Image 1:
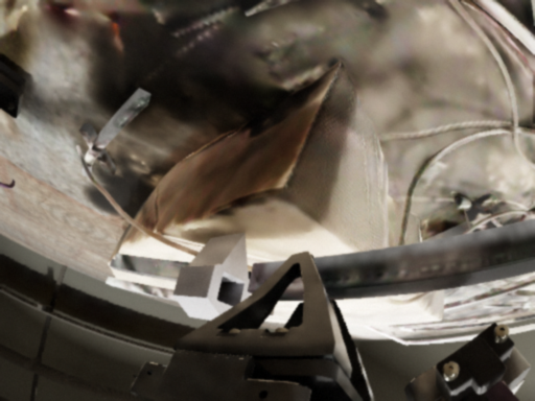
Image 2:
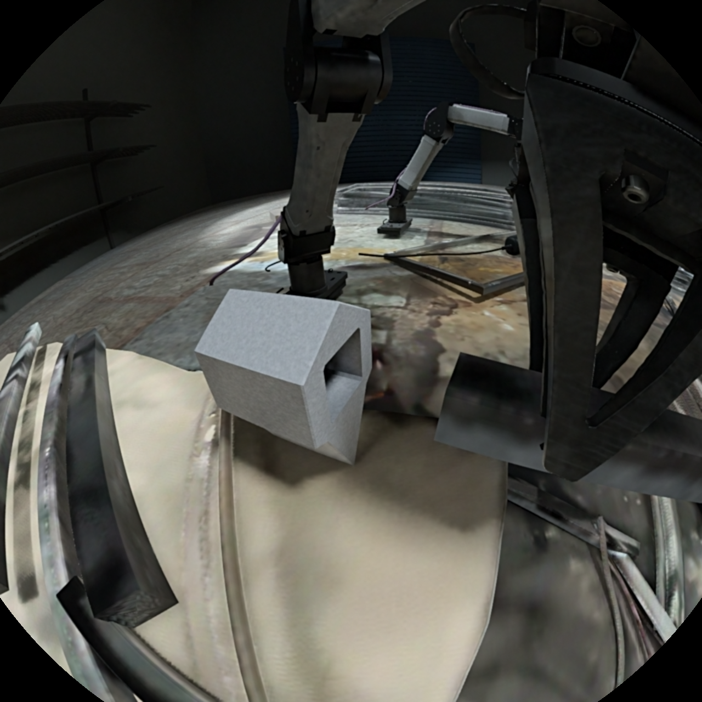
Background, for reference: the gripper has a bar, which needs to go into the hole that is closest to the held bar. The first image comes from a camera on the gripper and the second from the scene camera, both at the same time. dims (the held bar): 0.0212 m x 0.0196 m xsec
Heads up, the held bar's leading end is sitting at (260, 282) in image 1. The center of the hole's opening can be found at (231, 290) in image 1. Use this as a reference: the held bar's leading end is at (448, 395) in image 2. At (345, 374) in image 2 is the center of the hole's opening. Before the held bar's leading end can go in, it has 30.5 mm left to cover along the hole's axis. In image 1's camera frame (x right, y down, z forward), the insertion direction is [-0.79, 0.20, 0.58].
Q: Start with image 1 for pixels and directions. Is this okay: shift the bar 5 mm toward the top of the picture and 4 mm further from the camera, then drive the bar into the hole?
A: No. That move goes the wrong way. Tilt the bar's rear end 3 degrees nearer to the camera, pivoting on its leading end. Shift the bar 5 mm toward the bottom of the picture and 4 mm further from the camera. Then guide it straight in.

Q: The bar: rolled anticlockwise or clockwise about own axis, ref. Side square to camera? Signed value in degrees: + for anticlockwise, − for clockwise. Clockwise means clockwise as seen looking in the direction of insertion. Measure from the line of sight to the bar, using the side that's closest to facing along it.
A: -21

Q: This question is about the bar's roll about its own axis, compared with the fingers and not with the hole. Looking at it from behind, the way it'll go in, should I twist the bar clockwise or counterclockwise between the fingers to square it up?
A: clockwise
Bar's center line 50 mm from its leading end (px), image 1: (333, 278)
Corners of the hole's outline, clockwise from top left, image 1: (223, 271), (244, 281), (239, 308), (216, 300)
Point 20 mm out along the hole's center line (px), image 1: (252, 290)
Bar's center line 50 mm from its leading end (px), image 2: (598, 436)
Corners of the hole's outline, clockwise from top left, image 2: (359, 325), (362, 379), (331, 425), (322, 367)
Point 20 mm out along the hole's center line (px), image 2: (410, 390)
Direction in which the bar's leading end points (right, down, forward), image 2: [-0.88, -0.24, 0.41]
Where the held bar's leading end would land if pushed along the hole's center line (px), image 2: (354, 373)
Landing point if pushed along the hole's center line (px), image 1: (227, 283)

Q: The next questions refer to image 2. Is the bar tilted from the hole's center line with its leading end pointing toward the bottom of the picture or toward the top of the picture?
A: Up

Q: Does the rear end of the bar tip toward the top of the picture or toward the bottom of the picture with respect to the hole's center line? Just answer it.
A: Down

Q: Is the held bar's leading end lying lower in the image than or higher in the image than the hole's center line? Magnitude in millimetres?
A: Higher, 1 mm

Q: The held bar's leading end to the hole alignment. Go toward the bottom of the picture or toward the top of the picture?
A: Down
